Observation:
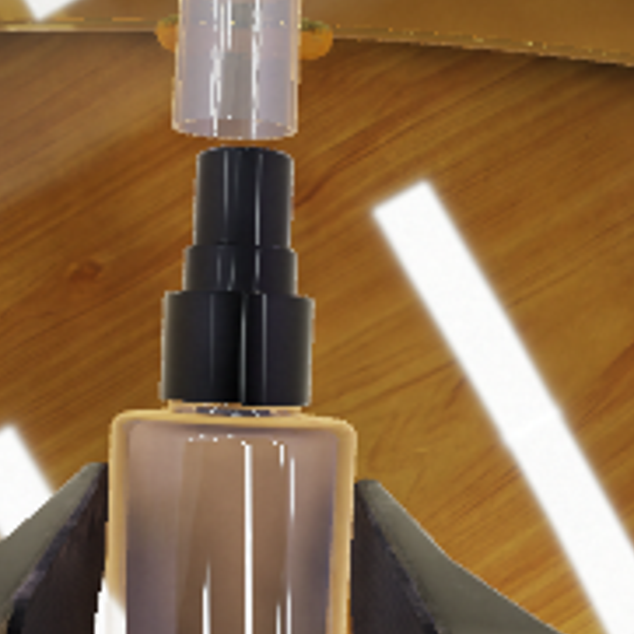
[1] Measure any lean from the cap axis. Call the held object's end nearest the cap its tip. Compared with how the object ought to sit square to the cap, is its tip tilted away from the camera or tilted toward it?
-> Away from the camera

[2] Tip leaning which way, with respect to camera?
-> Away from the camera.

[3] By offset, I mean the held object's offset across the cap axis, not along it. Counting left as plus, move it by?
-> 1.8 mm

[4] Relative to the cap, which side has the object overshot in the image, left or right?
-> Right

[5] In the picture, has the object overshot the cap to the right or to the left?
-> It has overshot to the right.
